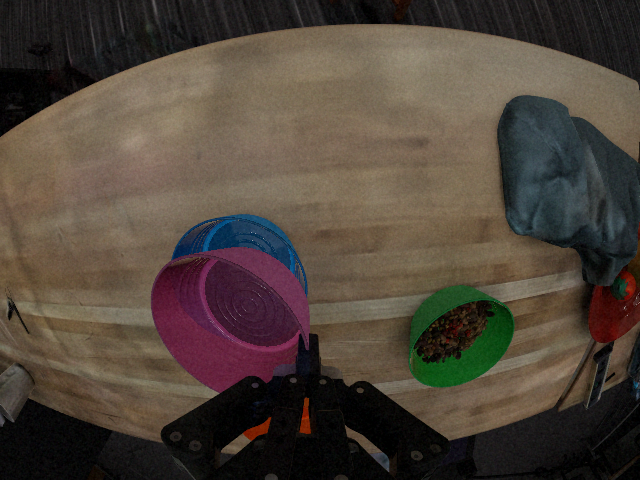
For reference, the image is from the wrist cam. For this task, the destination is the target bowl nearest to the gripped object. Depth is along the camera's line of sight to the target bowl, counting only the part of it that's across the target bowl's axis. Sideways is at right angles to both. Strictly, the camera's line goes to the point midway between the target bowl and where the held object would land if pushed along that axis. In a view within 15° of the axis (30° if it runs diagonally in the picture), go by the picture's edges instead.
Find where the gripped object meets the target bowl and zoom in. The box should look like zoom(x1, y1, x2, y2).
zoom(110, 170, 420, 480)
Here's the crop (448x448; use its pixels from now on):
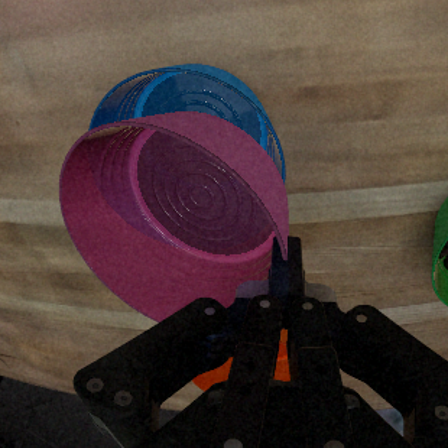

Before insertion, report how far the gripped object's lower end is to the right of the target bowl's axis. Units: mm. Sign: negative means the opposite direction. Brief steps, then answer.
Leading end at (204, 192), target bowl at (181, 169)
Gap along the axis ≈ 13.9 mm
Pushed straight in, it lands at (209, 178)
Its miss has a component of 28.8 px to the right
Scale that way ≈ 1.77 px/mm
Offset = 28.8 / 1.77 = 16.3 mm
Answer: +16.3

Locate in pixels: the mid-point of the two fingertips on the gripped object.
(286, 252)

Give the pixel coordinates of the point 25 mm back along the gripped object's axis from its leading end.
(183, 217)

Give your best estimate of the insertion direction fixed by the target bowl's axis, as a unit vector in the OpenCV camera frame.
[0.01, -0.37, 0.93]

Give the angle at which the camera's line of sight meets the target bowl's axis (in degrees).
35°

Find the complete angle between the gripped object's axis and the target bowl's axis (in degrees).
12°
